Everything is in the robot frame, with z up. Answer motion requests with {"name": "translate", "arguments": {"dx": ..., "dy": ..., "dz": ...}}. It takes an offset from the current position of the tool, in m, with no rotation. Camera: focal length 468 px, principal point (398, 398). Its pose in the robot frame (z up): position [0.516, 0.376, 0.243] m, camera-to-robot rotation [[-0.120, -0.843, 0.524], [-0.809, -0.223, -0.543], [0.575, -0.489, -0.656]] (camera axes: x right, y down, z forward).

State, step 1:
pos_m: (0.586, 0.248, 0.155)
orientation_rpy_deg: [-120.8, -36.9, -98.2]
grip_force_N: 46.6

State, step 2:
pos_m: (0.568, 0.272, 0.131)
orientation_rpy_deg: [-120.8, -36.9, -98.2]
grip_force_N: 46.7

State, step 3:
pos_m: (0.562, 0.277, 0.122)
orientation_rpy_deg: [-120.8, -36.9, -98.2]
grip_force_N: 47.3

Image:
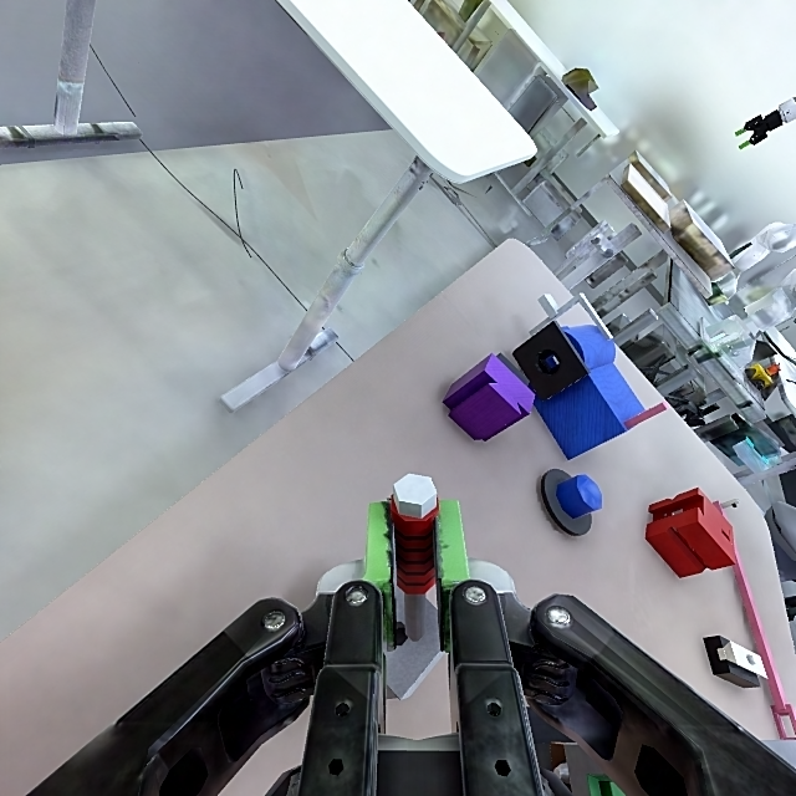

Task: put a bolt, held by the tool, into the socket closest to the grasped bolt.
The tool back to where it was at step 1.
{"name": "translate", "arguments": {"dx": 0.024, "dy": -0.029, "dz": 0.033}}

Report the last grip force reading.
47.3 N

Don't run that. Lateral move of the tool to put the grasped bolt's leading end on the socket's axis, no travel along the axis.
{"name": "translate", "arguments": {"dx": 0.003, "dy": 0.006, "dz": -0.005}}
